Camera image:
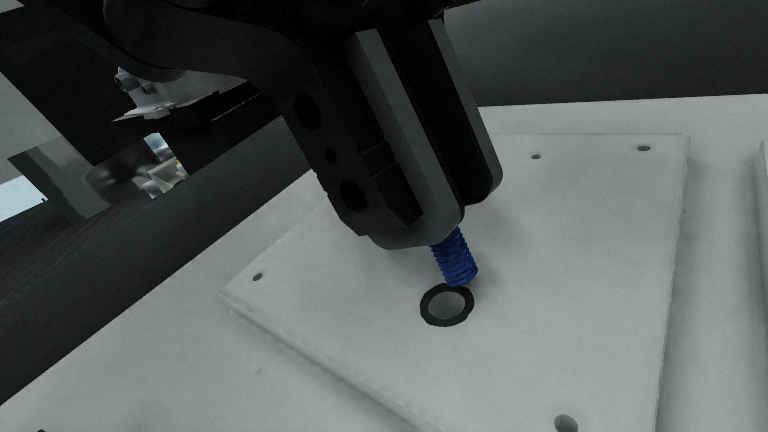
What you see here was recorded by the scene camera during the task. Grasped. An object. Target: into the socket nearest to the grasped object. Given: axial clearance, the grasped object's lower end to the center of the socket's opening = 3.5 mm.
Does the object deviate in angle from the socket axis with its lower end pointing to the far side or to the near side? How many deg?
21.0 deg to the near side
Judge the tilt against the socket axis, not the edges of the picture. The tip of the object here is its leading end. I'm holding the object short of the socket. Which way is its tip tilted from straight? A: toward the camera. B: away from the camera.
A
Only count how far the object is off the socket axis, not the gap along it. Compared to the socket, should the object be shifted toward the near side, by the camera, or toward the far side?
Toward the near side, 3.7 mm.
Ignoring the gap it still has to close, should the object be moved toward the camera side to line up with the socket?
Yes
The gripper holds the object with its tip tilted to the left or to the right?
The tip is tilted to the right.
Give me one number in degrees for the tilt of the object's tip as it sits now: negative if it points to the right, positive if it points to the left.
-10.9°
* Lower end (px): (462,277)
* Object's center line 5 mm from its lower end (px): (453,259)
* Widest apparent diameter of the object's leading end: 35 px
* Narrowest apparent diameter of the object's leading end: 15 px
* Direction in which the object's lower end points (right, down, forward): [0.45, 0.87, 0.19]
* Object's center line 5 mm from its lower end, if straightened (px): (459,262)
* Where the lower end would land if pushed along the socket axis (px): (464,287)
